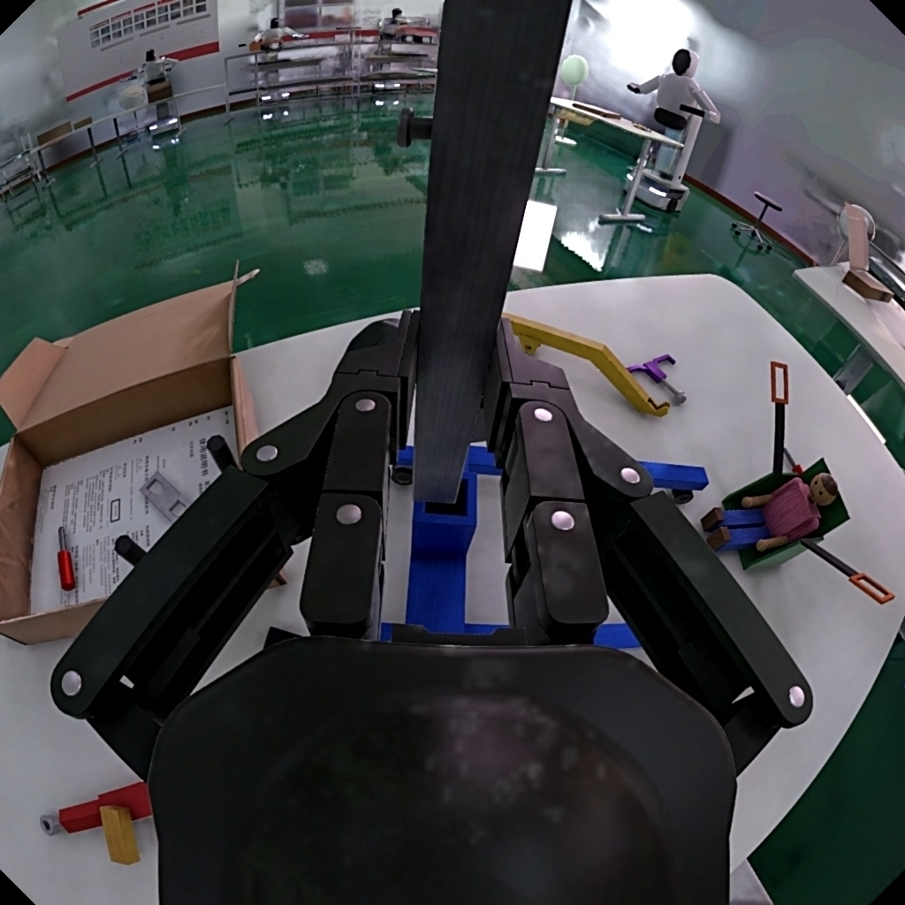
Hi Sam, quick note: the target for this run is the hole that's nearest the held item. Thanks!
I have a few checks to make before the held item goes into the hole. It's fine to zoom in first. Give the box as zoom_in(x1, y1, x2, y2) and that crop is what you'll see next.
zoom_in(340, 350, 550, 560)
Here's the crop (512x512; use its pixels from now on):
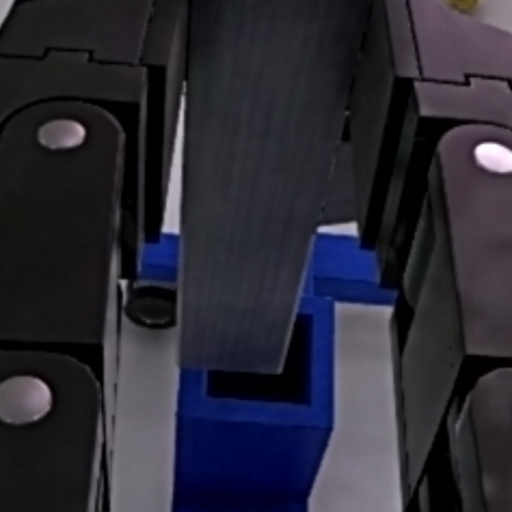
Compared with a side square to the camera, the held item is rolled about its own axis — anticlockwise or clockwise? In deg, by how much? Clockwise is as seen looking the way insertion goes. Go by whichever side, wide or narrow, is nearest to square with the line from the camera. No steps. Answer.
Anticlockwise, 4 degrees
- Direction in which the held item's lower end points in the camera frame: [-0.10, 0.52, 0.85]
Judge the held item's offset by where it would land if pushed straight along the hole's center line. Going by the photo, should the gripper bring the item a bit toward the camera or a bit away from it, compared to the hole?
A bit away from the camera, 4.9 mm.
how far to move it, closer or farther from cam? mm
farther, 4.9 mm
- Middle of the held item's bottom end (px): (230, 325)
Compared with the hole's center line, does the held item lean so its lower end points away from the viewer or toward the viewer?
Away
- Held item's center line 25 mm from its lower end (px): (239, 259)
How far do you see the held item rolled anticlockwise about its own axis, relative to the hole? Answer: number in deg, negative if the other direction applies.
+1
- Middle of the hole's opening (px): (258, 355)
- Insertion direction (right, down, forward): [-0.10, 0.58, 0.81]
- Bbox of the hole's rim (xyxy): [203, 307, 310, 404]
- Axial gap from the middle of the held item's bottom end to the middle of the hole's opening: 17.9 mm
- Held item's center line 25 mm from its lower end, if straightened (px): (240, 250)
